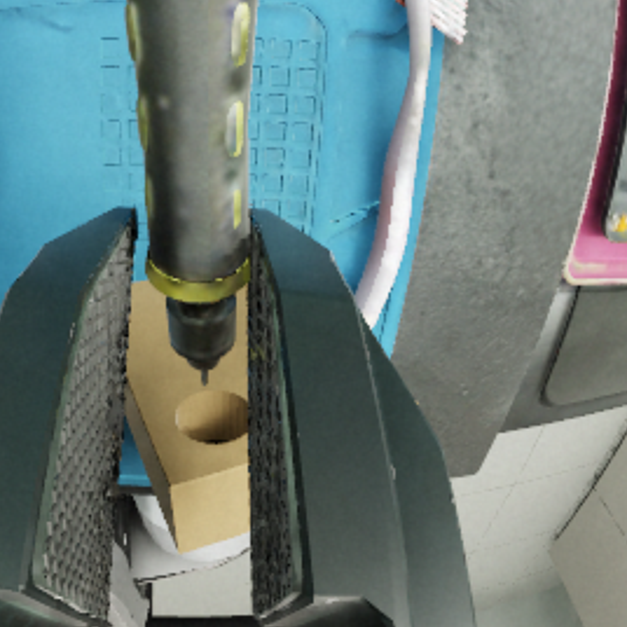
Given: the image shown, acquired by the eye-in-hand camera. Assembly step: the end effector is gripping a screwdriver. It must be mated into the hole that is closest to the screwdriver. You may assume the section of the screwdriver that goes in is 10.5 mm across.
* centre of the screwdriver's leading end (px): (204, 384)
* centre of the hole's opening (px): (215, 415)
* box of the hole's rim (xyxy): [175, 390, 254, 444]
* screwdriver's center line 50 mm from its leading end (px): (194, 111)
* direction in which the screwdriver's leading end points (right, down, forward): [-0.01, 0.77, 0.64]
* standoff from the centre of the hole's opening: 10.4 mm
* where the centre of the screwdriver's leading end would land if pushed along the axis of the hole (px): (206, 425)

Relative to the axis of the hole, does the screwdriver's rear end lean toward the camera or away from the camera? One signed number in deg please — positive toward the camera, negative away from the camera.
14

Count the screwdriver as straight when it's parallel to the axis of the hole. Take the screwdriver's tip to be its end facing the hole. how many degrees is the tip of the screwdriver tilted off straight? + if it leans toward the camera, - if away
-14°

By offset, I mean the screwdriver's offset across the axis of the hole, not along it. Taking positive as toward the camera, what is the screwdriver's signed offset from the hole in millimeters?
+2.8 mm
